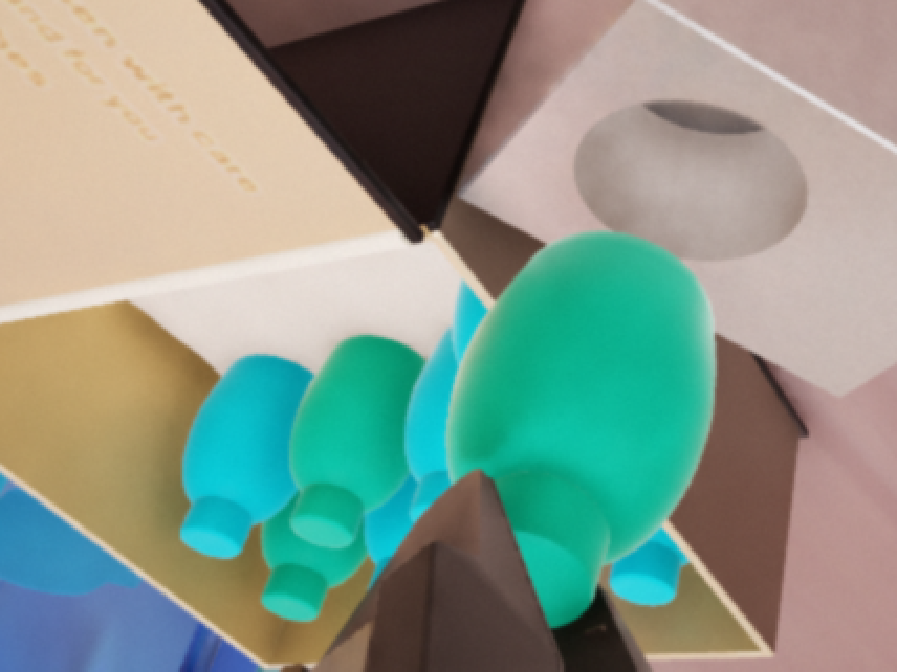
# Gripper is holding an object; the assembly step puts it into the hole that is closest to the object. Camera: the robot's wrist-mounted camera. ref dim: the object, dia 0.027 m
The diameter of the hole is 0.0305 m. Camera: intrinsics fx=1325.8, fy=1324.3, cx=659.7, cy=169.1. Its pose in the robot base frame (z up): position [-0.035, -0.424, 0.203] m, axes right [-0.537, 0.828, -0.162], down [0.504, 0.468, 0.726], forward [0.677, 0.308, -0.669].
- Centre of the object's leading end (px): x=616, y=308
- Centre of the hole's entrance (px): x=689, y=185
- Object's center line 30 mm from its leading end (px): x=551, y=495
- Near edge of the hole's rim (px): x=708, y=103
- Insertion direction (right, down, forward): [0.16, -0.73, 0.67]
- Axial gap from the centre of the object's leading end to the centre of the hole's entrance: 23.4 mm
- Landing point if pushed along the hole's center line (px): x=649, y=162
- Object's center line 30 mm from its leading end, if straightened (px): x=561, y=545

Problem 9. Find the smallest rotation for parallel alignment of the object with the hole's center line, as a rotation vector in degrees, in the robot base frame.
[-10, 12, 0]

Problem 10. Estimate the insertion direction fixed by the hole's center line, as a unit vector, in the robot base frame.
[0.00, 0.00, -1.00]

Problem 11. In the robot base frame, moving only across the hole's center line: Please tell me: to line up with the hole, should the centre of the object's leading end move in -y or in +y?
+y

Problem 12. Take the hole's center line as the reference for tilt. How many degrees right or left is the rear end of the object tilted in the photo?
3° left.

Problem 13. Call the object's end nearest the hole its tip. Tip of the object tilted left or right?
Right

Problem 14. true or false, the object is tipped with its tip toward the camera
false

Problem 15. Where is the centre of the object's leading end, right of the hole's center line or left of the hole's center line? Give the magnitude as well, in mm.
Left, 5.6 mm

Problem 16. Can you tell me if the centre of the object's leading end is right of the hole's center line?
No

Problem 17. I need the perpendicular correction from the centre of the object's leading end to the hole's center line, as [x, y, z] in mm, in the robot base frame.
[0.1, 6.2, 0.0]

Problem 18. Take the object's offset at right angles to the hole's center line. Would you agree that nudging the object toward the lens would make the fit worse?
Yes

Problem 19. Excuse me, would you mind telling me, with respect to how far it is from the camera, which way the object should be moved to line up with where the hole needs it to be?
Farther from the camera
